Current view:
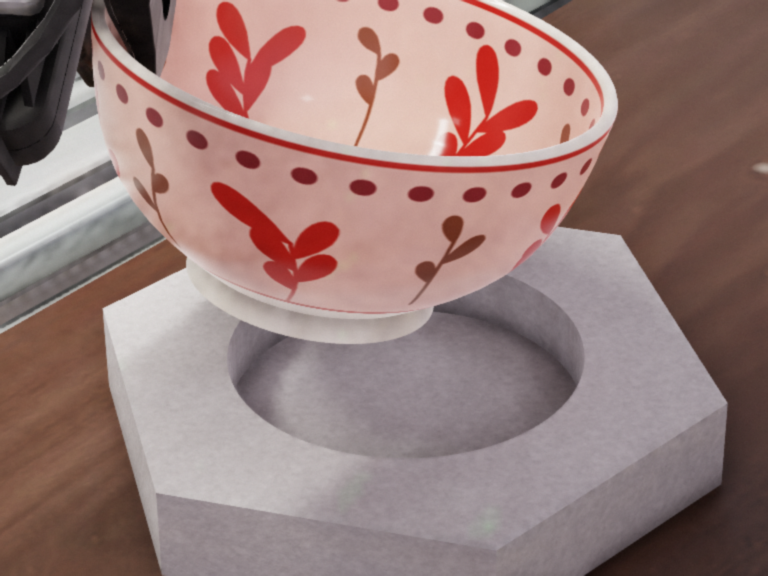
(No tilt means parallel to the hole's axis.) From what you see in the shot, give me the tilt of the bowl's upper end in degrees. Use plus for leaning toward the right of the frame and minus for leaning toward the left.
12°

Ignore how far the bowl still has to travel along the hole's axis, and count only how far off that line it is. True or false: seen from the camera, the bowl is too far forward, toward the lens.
False

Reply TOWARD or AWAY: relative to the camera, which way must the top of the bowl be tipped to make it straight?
TOWARD

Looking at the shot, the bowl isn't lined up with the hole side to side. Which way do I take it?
Right

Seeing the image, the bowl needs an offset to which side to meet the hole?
The right
